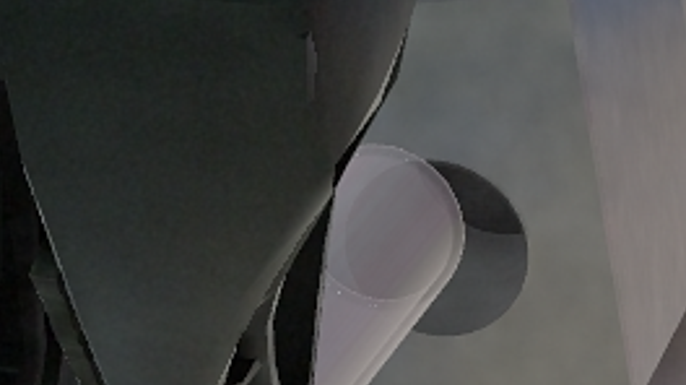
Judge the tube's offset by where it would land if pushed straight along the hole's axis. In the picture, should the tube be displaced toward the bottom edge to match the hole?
Yes
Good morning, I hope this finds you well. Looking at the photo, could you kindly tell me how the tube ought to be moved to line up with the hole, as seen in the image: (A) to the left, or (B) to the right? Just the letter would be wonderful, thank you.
B
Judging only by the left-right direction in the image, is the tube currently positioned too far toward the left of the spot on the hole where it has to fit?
Yes
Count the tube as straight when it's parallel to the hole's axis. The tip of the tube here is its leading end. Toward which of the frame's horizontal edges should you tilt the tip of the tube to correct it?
Toward the top edge
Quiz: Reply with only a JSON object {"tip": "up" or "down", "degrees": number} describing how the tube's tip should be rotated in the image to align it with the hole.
{"tip": "up", "degrees": 3.1}
